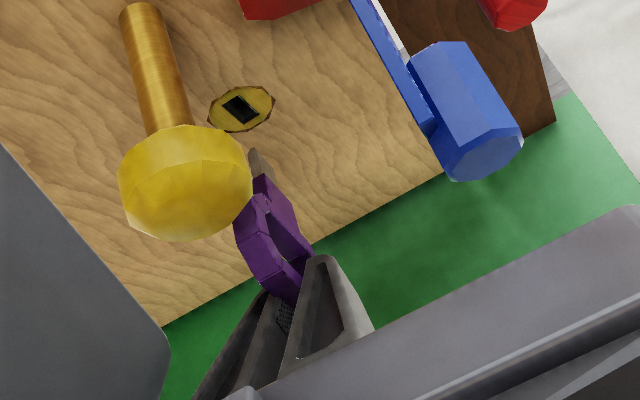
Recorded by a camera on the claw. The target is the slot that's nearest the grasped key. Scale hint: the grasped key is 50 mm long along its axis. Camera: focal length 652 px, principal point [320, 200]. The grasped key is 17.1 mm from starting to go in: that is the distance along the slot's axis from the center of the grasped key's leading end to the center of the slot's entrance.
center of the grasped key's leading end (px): [258, 156]
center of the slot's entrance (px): [240, 110]
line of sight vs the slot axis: 51 degrees
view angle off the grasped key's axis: 40 degrees
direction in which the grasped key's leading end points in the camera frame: [-0.23, -0.68, 0.70]
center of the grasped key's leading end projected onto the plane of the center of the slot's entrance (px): [241, 109]
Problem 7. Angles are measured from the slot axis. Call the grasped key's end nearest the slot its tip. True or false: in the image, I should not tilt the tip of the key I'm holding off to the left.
False
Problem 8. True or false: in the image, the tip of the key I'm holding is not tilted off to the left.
True
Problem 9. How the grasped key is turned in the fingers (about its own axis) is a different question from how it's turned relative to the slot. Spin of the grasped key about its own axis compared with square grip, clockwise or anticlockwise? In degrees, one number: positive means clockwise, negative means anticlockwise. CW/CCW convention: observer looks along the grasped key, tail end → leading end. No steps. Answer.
0
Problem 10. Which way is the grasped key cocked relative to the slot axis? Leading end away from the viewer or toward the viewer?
away
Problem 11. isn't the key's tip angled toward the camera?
no
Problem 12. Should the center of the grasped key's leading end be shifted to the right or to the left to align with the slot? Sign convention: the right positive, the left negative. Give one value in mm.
-0.3
